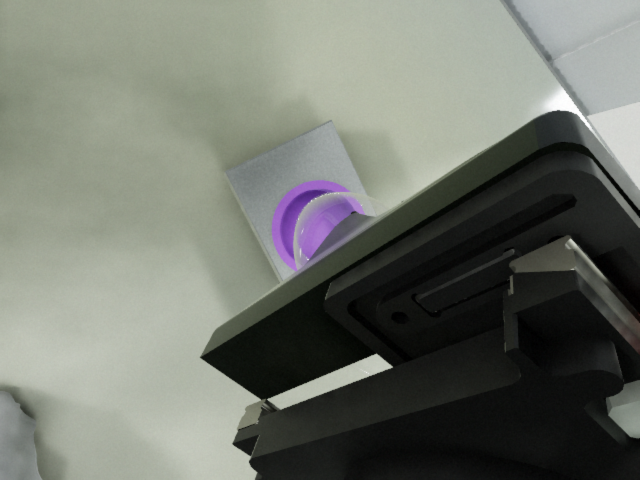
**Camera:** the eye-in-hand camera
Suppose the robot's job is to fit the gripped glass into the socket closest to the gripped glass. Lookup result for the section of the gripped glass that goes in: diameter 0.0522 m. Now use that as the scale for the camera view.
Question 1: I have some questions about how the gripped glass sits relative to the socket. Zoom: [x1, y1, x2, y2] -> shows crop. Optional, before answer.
[230, 160, 370, 300]
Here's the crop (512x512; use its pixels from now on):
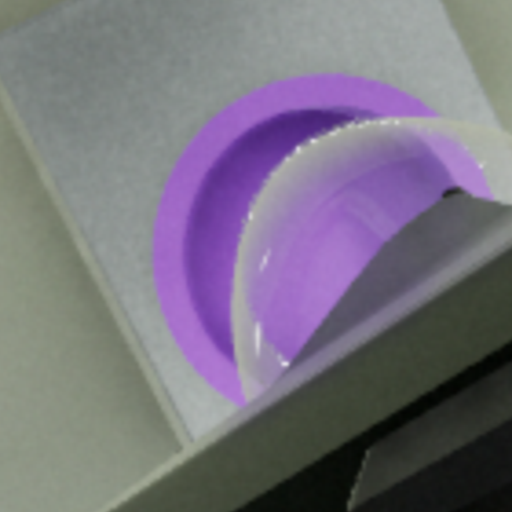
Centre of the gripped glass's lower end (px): [378, 259]
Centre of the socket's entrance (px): [330, 252]
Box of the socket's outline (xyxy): [184, 105, 471, 399]
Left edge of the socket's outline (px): [183, 253]
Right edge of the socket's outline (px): [472, 252]
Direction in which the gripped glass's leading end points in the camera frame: [-0.18, -0.25, 0.95]
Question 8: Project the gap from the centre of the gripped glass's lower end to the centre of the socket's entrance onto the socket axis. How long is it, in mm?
Can't tell exactly from nearly end-on: about 20 to 53 mm. A side view would settle it.
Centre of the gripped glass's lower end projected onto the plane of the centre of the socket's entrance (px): [330, 252]
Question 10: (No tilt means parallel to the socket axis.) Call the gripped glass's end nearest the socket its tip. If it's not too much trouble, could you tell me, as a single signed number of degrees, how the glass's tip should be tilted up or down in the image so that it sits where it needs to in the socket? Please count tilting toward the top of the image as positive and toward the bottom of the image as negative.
-12°
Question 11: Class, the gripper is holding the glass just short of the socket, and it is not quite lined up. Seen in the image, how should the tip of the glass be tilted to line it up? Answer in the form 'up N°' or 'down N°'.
down 12°
